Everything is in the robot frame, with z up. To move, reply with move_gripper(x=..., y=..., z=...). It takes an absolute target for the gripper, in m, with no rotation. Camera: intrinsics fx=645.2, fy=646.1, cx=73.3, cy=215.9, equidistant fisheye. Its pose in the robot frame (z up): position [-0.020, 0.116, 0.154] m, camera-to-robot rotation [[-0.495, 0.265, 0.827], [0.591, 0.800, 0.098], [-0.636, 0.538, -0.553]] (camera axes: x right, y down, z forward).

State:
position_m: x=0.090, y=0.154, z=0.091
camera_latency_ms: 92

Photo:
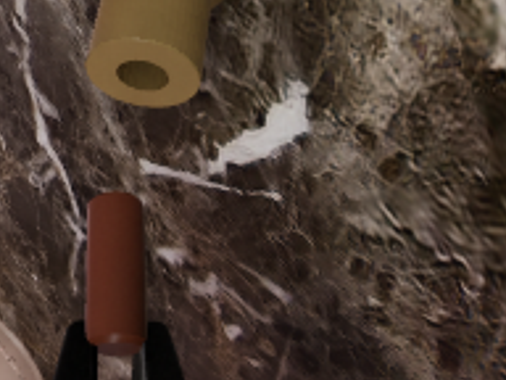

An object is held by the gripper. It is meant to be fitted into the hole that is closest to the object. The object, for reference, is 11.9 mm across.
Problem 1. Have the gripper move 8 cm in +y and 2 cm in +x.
move_gripper(x=0.110, y=0.234, z=0.091)

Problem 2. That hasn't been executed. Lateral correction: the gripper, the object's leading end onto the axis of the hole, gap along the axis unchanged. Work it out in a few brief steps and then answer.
Now at x=0.090, y=0.154, z=0.091
Move by x=0.003, y=0.002, z=-0.002
x: 0.090 + 0.003 = 0.093
y: 0.154 + 0.002 = 0.156
z: 0.091 - 0.002 = 0.089
So: move_gripper(x=0.093, y=0.156, z=0.089)
